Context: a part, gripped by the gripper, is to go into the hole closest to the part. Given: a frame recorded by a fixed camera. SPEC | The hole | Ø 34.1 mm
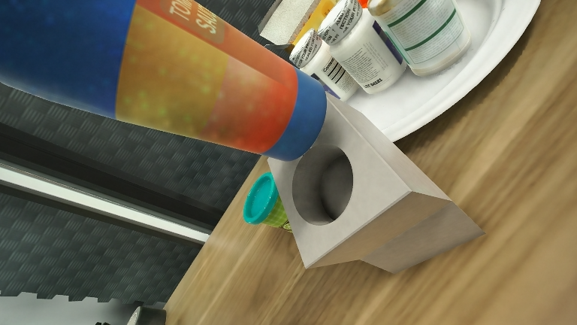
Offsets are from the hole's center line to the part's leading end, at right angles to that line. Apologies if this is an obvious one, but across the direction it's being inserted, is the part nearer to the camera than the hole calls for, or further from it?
further
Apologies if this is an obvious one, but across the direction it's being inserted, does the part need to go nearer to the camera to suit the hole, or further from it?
nearer
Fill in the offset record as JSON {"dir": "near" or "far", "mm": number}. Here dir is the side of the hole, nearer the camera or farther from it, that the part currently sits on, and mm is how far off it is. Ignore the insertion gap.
{"dir": "far", "mm": 7}
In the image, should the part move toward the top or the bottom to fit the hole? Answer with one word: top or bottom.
bottom
